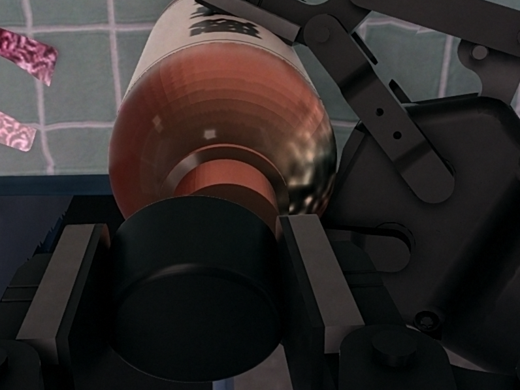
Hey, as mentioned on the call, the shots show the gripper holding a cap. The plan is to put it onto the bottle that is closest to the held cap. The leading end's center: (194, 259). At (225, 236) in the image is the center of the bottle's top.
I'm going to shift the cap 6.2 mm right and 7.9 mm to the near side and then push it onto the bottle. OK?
Not yet. That move goes the wrong way. Tilt the cap's rear end 14.9 degrees to the near side, pivoting on its leading end. Shift the cap 6.2 mm right and 7.9 mm to the far side. Then slide it straight on.
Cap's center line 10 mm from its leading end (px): (194, 301)
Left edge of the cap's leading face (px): (109, 261)
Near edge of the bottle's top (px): (225, 183)
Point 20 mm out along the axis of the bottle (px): (227, 285)
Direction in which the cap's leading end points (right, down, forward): [-0.01, -0.62, 0.78]
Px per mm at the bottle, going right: 4.6
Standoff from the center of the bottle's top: 24.1 mm
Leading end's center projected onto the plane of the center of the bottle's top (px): (196, 203)
